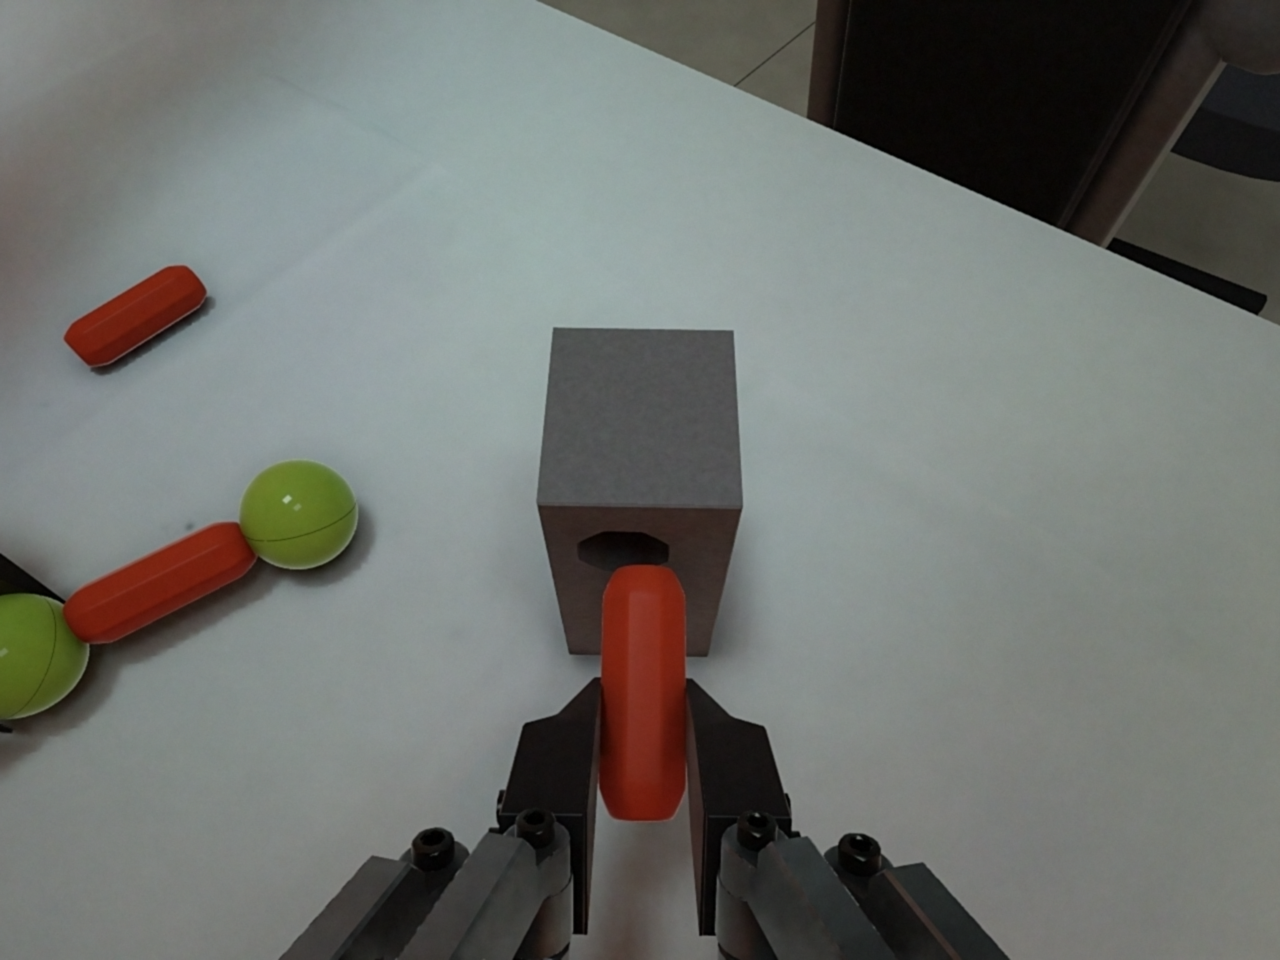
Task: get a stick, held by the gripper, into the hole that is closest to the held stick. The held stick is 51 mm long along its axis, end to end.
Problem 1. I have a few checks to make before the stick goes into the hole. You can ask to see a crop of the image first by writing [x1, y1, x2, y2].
[450, 480, 900, 930]
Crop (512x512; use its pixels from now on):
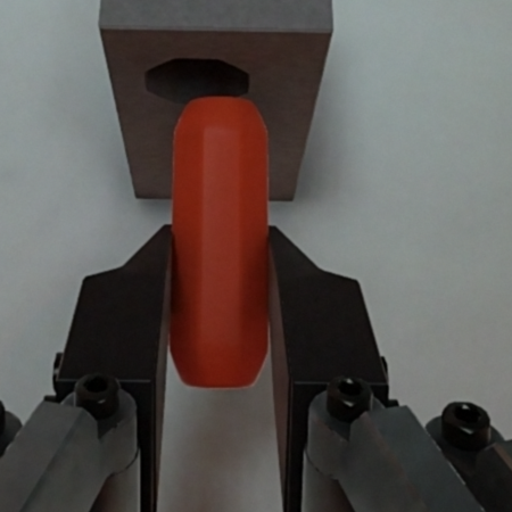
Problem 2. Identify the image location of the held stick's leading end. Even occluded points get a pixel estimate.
[221, 102]
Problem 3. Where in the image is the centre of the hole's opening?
[197, 82]
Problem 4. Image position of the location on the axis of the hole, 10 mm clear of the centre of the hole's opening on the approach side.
[195, 128]
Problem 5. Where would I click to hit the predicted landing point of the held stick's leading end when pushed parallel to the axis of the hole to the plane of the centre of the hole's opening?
[221, 69]
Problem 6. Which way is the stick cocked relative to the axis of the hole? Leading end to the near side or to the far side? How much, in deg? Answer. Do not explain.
near side, 12°
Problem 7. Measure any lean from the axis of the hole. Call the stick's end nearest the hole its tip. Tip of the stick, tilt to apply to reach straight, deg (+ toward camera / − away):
-12°
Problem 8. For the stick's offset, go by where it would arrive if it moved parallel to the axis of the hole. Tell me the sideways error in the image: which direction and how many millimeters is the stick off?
Right, 5 mm
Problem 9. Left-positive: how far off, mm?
-5 mm
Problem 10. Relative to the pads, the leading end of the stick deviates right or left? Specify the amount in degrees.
0°
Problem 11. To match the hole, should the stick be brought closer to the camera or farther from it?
Farther
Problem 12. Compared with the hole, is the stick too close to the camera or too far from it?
Too close
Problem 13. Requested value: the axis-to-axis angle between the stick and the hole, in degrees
12°
